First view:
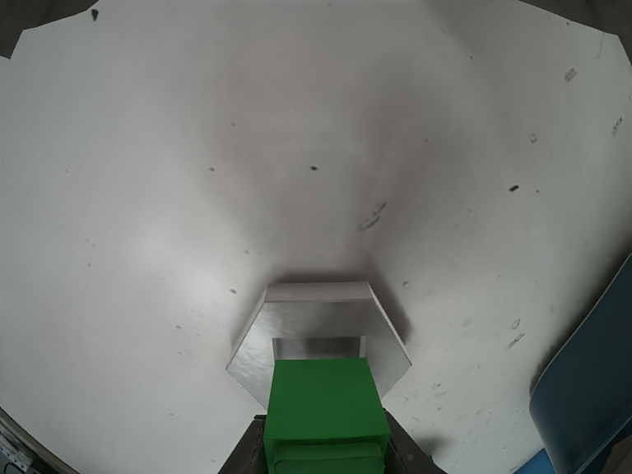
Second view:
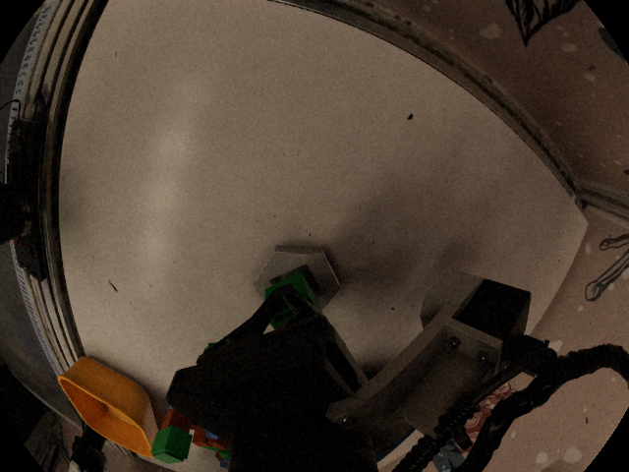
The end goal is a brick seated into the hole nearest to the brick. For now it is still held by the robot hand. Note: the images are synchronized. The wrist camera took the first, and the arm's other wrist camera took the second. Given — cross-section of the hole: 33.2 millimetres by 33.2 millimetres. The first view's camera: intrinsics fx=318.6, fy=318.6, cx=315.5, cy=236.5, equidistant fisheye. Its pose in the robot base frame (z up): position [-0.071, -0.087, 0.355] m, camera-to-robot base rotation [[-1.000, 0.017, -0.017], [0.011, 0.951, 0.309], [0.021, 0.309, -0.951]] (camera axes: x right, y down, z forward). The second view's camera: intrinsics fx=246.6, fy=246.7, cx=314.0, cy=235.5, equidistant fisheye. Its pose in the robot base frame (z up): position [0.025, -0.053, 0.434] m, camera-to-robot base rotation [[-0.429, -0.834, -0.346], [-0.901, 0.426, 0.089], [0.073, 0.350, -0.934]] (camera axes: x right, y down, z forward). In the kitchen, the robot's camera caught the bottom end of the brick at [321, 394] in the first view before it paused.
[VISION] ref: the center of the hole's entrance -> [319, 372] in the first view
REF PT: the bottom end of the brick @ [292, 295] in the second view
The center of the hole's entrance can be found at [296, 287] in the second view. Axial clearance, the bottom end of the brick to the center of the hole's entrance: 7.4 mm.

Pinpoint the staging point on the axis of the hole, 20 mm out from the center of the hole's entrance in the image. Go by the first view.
[321, 411]

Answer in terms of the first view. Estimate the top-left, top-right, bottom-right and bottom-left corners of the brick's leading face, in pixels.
[275, 359], [366, 356], [361, 421], [280, 424]

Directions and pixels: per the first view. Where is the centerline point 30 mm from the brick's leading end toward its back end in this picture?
[325, 454]

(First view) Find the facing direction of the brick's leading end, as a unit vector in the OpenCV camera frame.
[-0.03, -0.18, 0.98]

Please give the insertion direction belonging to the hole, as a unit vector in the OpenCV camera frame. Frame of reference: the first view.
[-0.02, -0.31, 0.95]

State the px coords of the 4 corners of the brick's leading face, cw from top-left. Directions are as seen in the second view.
[264, 289], [300, 270], [318, 300], [284, 317]

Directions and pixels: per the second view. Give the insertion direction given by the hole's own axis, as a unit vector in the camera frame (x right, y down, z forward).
[-0.07, -0.35, 0.93]

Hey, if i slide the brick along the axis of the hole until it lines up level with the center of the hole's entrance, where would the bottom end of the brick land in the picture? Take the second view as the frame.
[292, 290]

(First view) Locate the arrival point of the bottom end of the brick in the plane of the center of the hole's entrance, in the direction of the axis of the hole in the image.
[320, 380]

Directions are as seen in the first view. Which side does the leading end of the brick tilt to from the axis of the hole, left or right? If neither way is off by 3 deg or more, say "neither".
neither

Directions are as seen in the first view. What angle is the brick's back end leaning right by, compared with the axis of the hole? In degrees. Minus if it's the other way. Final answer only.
+1

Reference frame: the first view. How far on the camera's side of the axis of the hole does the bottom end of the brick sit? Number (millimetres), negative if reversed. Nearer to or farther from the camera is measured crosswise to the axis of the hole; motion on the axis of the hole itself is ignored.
-4.6

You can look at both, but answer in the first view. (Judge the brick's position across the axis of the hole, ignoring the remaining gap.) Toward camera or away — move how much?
4.6 mm toward the camera.

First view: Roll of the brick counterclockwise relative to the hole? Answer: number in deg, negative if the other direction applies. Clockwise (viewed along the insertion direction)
0

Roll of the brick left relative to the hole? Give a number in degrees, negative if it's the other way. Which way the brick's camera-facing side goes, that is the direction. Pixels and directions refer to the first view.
0

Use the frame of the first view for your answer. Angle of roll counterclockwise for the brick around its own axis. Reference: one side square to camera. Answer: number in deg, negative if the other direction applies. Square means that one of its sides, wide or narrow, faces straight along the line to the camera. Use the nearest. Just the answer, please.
-3

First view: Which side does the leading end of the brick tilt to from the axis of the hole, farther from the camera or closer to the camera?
Farther

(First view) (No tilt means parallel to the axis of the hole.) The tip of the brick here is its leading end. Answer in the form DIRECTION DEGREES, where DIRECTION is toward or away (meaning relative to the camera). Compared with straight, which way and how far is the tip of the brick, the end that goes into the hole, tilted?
away 7
